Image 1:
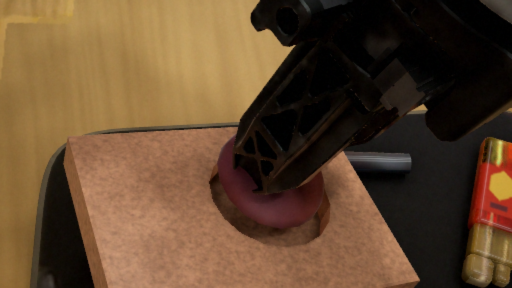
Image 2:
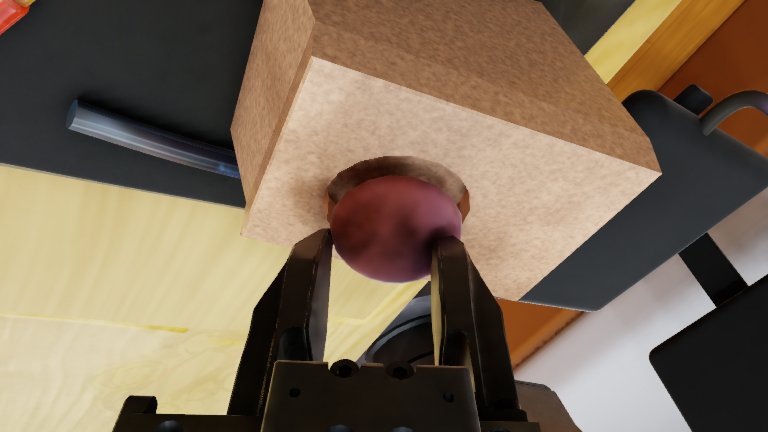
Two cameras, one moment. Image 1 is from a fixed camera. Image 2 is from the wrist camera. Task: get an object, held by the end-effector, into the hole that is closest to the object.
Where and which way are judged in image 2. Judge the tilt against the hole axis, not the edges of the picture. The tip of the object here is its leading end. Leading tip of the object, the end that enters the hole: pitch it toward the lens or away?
Toward the lens
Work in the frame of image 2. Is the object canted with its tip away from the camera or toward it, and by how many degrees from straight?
Tip away from the camera, 9°
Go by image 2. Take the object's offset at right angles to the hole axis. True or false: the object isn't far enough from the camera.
False
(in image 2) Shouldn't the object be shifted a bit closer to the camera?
Yes
